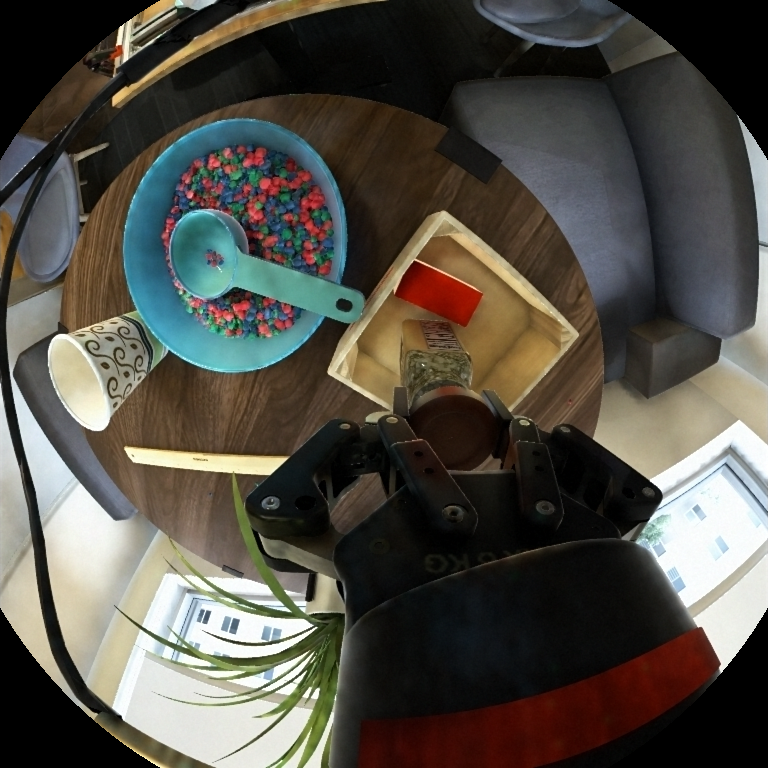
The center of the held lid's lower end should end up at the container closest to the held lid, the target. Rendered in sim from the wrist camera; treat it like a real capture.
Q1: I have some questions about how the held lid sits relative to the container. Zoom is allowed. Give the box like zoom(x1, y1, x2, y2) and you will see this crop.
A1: zoom(350, 320, 530, 500)
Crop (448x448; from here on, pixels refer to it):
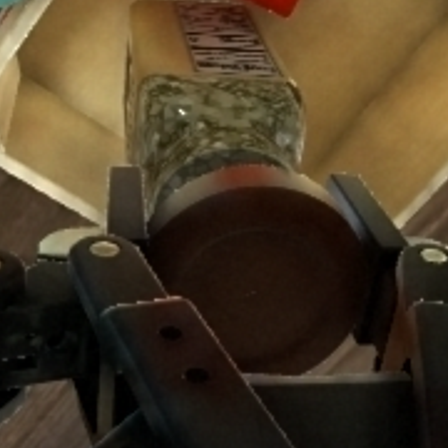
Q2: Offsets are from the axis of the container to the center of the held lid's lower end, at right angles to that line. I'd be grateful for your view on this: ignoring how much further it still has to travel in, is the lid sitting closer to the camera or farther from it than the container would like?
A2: closer
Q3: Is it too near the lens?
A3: Yes
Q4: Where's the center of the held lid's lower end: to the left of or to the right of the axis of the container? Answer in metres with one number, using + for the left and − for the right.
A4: -0.001
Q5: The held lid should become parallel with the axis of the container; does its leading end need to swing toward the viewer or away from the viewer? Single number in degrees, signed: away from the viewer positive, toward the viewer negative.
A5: -8
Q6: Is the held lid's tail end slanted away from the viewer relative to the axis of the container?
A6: no
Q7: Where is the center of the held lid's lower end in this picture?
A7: (245, 269)
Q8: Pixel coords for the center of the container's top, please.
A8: (229, 218)
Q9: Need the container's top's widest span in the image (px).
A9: 164
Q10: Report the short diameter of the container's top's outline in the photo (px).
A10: 135
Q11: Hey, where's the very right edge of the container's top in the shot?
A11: (308, 195)
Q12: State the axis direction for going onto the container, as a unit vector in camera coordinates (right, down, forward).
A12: [0.01, -0.47, 0.88]
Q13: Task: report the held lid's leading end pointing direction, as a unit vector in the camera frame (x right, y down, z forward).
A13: [0.06, -0.36, 0.93]
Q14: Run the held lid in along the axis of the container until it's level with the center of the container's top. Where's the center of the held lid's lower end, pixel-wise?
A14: (229, 210)
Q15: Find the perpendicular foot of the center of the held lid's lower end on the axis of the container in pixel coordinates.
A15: (245, 277)
